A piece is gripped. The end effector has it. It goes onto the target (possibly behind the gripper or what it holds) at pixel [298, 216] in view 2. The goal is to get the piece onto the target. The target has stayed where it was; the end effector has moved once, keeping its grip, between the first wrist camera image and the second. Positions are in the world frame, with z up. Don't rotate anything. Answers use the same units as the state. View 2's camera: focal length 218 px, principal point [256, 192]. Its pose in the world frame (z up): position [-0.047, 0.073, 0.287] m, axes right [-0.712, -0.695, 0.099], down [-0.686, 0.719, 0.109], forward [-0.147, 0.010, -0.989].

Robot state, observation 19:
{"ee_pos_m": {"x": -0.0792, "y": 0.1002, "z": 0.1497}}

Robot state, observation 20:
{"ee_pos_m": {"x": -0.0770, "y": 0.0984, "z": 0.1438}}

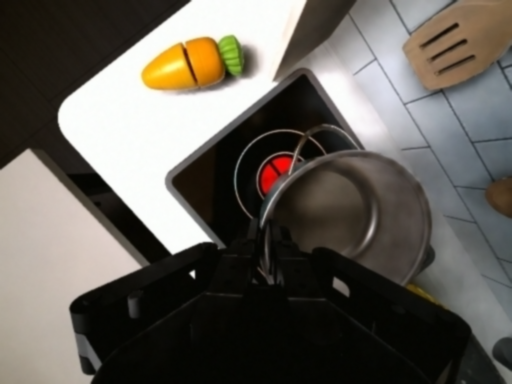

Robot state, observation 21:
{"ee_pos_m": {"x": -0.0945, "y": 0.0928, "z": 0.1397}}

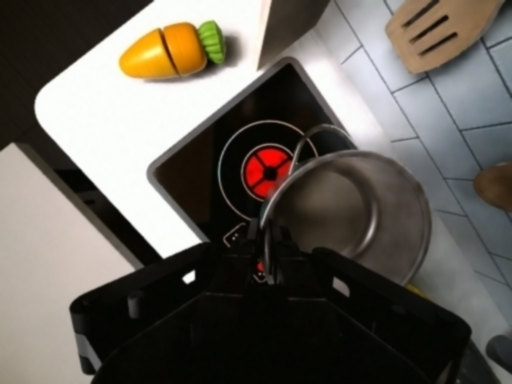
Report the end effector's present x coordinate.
-0.0945 m
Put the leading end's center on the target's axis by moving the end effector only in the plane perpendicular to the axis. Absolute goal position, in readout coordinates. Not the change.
{"x": -0.0941, "y": 0.1031, "z": 0.1397}
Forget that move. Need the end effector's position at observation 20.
{"x": -0.0770, "y": 0.0984, "z": 0.1438}
